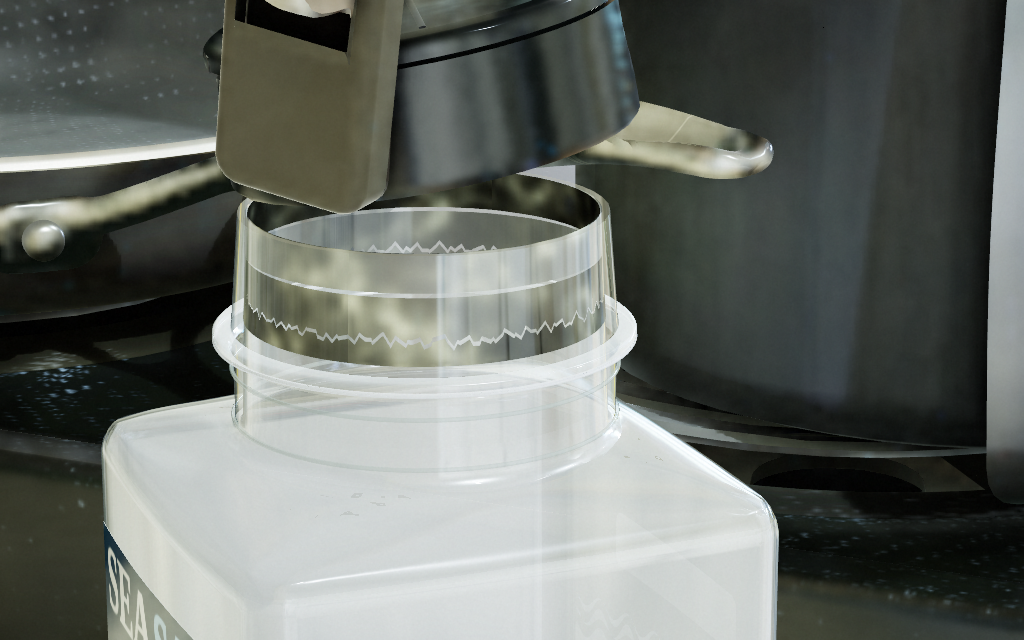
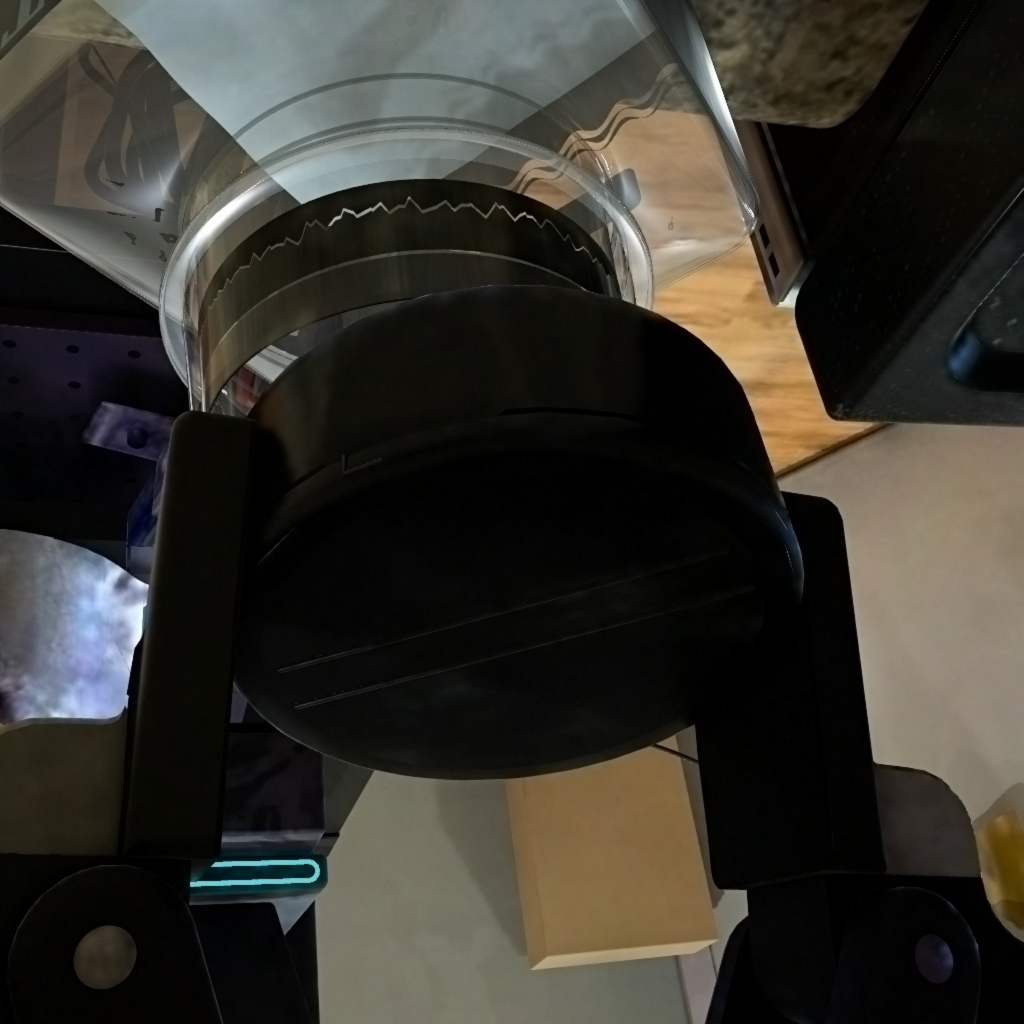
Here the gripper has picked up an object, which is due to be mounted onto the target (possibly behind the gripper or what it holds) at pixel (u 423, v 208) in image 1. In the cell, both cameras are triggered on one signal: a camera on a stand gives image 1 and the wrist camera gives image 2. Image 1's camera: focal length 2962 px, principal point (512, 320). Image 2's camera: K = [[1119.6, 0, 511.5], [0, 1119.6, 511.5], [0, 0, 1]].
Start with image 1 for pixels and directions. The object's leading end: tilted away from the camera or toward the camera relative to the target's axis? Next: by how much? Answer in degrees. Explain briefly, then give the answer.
If it were straight, the object would be seen about 77° from end-on
It's seen about 78° from end-on
Its tail end leans 78 - 77 = 1° away from the camera, so its leading end points toward the camera
Final answer: 1° toward
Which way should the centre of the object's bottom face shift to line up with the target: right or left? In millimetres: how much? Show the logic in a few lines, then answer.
Leading end at (435, 145), target at (423, 208)
Gap along the axis ≈ 6.9 mm
Pushed straight on, it lands at (436, 196)
Its miss has a component of 12.6 px right
Scale that way ≈ 7.63 px/mm
Offset = 12.6 / 7.63 = 1.7 mm
Final answer: 1.7 mm left
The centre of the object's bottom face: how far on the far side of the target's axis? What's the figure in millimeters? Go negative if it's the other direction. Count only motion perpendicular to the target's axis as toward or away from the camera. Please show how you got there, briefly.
Image 1: leading end at (435, 145), target at (423, 208)
Image 2: leading end at (497, 492), target at (426, 443)
Let g be the gap along the axis, d the offset away from image 1's camera, and s the offset to the right in image 1
s ≈ 1.7 mm
In image 1 it looks 8.3 mm out along the axis: 0.97 g + 0.24 d = 8.3
In image 2 it looks 6.7 mm across the axis (right is positive): 0.98 d + 0.2 s = 6.7
Solving: g = 7.0 mm, d = 6.5 mm
Final answer: 6.5
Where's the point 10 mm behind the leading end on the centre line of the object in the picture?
(421, 71)
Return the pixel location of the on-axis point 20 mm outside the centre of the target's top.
(422, 56)
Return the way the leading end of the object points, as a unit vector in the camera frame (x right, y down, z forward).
[0.18, 0.95, 0.27]
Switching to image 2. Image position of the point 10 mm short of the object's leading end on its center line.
(506, 567)
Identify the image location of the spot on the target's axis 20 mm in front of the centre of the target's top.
(445, 610)
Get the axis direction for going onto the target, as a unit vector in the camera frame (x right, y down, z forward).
[-0.13, -0.85, 0.51]
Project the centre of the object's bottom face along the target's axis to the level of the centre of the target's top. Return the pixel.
(489, 438)
